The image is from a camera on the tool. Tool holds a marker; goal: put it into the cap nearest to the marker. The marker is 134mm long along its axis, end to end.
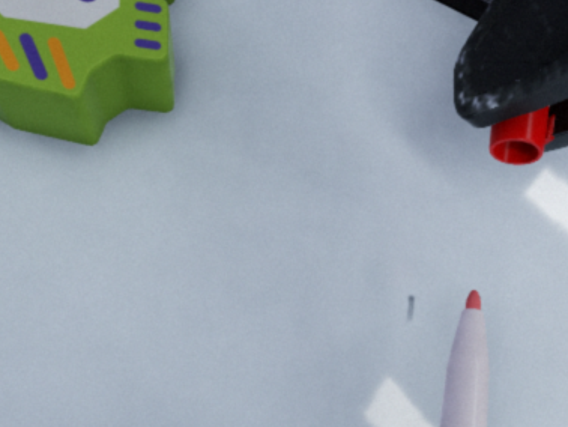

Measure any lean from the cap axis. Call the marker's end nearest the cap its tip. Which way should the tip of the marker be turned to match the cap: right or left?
Right
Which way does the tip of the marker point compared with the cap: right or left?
Left
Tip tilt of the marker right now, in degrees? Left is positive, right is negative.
+1.6°
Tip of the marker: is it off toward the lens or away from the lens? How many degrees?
Away from the lens, 2.7°
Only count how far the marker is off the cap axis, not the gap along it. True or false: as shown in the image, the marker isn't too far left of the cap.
False
